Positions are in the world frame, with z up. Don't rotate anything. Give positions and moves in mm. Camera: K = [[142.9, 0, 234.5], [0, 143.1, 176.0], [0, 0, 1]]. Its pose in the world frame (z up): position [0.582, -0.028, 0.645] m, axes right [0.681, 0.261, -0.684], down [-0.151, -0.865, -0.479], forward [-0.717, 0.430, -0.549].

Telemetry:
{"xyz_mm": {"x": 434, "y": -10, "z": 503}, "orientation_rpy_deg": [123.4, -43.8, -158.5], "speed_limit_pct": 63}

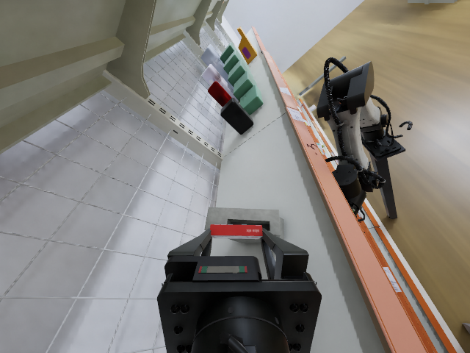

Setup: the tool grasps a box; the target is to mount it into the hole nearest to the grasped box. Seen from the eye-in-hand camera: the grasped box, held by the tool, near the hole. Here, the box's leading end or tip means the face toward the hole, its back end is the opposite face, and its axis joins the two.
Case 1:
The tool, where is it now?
{"x": 434, "y": -10, "z": 503}
